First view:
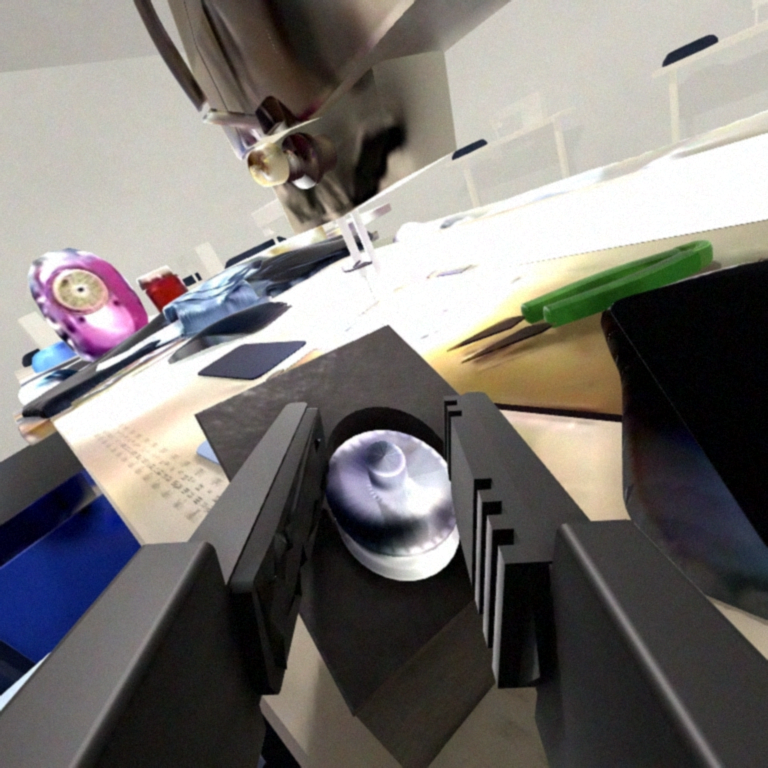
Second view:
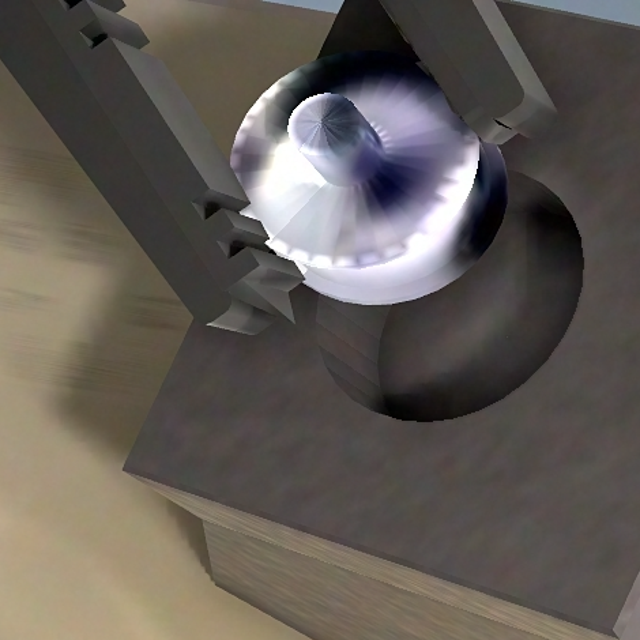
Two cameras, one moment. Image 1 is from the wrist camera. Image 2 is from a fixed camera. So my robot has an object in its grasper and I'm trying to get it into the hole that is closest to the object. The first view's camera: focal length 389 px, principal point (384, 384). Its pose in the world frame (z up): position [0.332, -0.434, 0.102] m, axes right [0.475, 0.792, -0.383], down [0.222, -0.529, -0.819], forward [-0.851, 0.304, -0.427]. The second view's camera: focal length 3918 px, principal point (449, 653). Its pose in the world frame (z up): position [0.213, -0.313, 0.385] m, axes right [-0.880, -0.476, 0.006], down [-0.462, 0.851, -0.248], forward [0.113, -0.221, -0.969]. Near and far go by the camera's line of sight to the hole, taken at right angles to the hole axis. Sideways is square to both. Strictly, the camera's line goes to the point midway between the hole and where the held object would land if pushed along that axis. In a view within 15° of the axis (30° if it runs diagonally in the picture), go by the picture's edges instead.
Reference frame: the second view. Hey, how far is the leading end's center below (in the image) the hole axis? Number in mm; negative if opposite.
-3.5

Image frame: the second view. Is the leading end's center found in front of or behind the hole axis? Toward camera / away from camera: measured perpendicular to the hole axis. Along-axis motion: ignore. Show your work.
The second view: leading end at (386, 198), hole at (446, 292)
The first view: leading end at (395, 513), hole at (391, 463)
Let g be the gap along the axis, d the offset away from the second view's camera, and s the offset downward in the second view
s ≈ -3.5 mm
In the second view it looks 9.5 mm out along the axis: 0.69 g + 0.72 d + 0.01 s = 9.5
In the first view it looks -8.7 mm out along the axis: 0.45 g - 0.77 d + 0.45 s = -8.7
Solving: g = 2.6 mm, d = 10.8 mm
Answer: Behind

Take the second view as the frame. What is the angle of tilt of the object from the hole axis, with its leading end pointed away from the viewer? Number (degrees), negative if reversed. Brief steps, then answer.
Leading end at (386, 198)
10 mm back along its center line: (338, 149)
If it were straight, that would be at (321, 149)
The difference has a component of 12.7 px toward the viewer
At about 7.81 px/mm, that's 12.7 / 7.81 = 1.6 mm
Its tail end leans asin(1.6 / 10) = 9° that way, so its leading end points away from the viewer
Answer: 9
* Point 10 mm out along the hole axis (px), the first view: (395, 438)
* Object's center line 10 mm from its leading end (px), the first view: (392, 484)
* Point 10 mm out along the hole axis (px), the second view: (383, 244)
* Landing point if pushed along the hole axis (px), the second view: (401, 210)
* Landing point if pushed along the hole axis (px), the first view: (394, 517)

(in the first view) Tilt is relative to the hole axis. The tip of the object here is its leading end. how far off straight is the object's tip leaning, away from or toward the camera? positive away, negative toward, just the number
-5°

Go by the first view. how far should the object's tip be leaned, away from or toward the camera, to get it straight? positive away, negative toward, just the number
+5°
